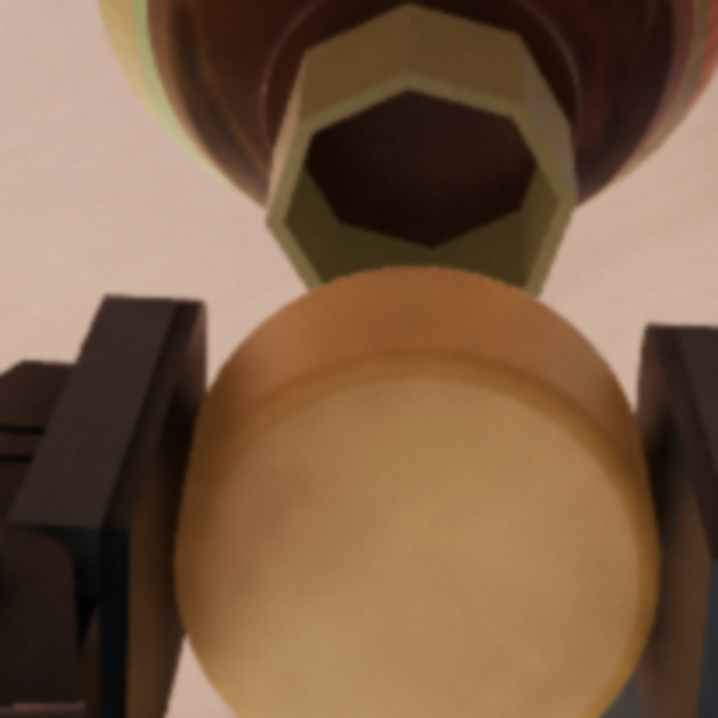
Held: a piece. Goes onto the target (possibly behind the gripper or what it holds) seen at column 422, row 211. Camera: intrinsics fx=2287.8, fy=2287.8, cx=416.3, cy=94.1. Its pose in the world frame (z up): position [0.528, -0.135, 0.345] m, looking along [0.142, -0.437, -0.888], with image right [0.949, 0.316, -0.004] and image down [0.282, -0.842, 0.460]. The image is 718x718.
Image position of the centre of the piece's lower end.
(416, 473)
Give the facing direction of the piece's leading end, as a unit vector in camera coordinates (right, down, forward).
[0.01, -0.27, 0.96]
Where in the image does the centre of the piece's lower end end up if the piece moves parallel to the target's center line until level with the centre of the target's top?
(418, 212)
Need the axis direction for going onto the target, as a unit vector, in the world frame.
[0.00, 0.00, -1.00]
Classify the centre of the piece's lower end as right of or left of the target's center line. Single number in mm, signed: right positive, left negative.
-0.3
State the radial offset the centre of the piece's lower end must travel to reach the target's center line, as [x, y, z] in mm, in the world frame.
[0.3, 0.2, 0.0]
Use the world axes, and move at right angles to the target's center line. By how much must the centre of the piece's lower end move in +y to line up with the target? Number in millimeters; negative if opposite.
0.2
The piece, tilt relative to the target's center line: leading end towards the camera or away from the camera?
away
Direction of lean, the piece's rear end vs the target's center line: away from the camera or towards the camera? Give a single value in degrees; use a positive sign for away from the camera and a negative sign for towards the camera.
-12
